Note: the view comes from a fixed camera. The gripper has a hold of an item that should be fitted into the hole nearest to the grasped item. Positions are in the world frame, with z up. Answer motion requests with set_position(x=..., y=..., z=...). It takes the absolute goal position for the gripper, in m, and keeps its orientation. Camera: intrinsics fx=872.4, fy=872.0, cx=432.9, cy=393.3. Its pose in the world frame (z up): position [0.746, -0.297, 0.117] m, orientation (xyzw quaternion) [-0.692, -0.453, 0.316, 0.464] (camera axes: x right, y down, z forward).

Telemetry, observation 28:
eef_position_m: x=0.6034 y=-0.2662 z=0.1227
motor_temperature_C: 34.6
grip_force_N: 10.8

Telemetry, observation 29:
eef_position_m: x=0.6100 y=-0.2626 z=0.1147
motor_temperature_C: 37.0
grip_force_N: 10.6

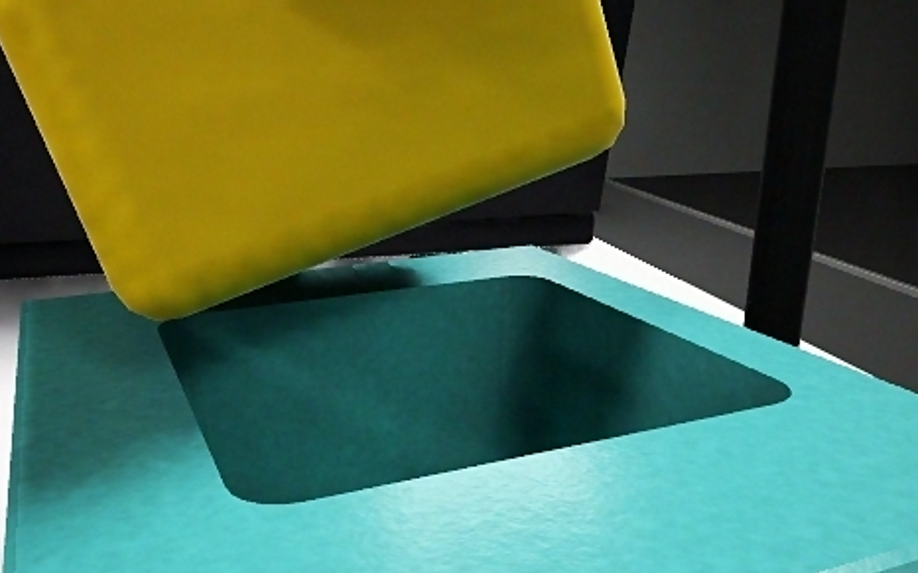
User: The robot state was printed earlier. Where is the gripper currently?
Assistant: x=0.6100 y=-0.2626 z=0.1147
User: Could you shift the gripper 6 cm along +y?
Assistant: set_position(x=0.6100, y=-0.2026, z=0.1147)
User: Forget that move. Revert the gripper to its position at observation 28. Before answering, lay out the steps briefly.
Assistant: Now at x=0.6100 y=-0.2626 z=0.1147
Move by x=-0.0066 y=-0.0036 z=0.0080
x: 0.6100 - 0.0066 = 0.6034
y: -0.2626 - 0.0036 = -0.2662
z: 0.1147 + 0.0080 = 0.1227
Final answer: set_position(x=0.6034, y=-0.2662, z=0.1227)
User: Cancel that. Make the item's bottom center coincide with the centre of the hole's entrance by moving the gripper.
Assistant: set_position(x=0.6330, y=-0.2567, z=0.1007)
